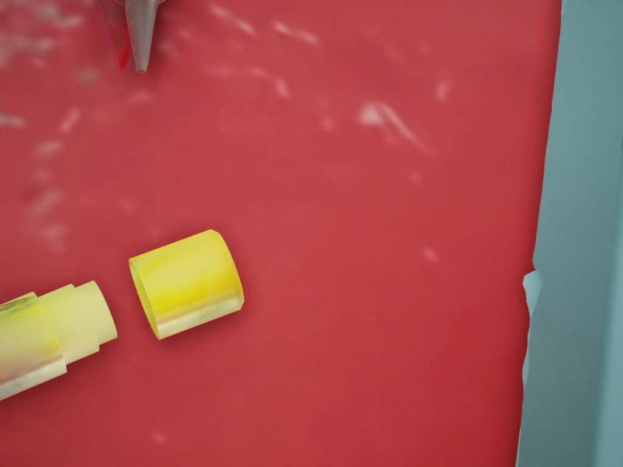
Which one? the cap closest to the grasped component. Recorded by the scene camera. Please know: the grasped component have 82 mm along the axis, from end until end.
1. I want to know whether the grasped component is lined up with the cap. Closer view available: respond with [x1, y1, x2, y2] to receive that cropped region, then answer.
[0, 190, 240, 430]
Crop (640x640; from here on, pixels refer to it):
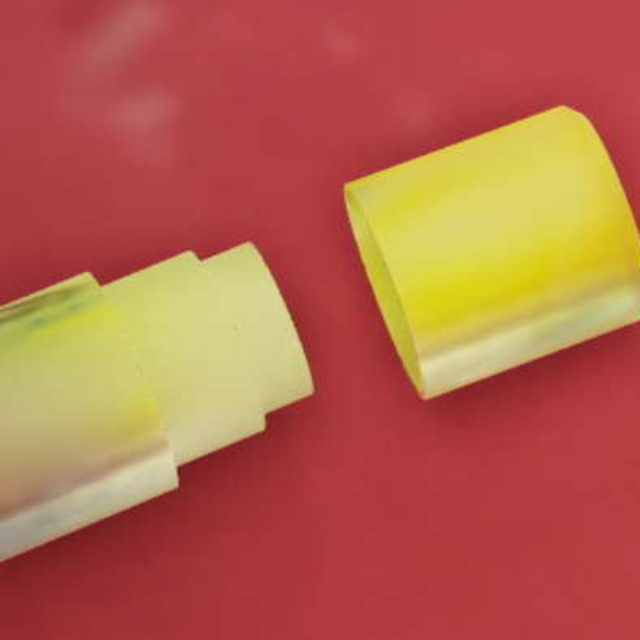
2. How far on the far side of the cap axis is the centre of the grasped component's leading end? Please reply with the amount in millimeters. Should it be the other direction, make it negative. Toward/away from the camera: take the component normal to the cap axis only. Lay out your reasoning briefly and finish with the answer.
Leading end at (280, 318), cap at (385, 292)
Gap along the axis ≈ 11.3 mm
Pushed straight in, it lands at (382, 280)
Its miss has a component of 1.7 px towards the camera
Scale that way ≈ 0.94 px/mm
Offset = 1.7 / 0.94 = 1.8 mm
Answer: -1.8
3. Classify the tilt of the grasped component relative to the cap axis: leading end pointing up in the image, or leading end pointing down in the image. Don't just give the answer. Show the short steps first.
Leading end at (280, 318)
30 mm back along its center line: (9, 430)
If it were straight, that would be at (4, 419)
The difference has a component of 12.1 px down in the image
At about 9.73 px/mm, that's 12.1 / 9.73 = 1.2 mm
Its back end leans asin(1.2 / 30) = 2° that way, so its leading end points up in the image
Answer: up
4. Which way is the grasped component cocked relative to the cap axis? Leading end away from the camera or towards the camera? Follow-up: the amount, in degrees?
2° away
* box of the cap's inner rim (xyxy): [349, 197, 421, 386]
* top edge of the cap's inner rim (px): (349, 196)
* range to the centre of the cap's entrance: 51.9 cm
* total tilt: 3°
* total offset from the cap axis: 2.2 mm
